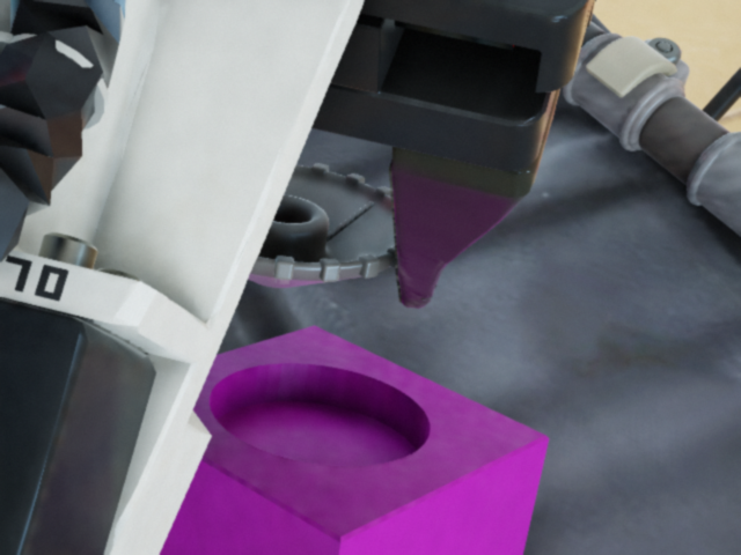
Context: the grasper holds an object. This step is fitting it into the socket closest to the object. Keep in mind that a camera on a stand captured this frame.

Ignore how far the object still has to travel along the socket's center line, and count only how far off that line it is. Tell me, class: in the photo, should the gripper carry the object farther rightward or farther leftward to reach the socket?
It should carry it farther rightward.
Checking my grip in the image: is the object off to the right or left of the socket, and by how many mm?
Left, 12.8 mm
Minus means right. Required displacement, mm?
-12.8 mm
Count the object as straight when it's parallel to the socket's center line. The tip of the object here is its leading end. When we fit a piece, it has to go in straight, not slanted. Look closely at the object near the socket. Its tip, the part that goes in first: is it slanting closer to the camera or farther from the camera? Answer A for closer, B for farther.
B
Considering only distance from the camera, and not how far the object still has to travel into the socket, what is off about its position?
It is too far from the camera
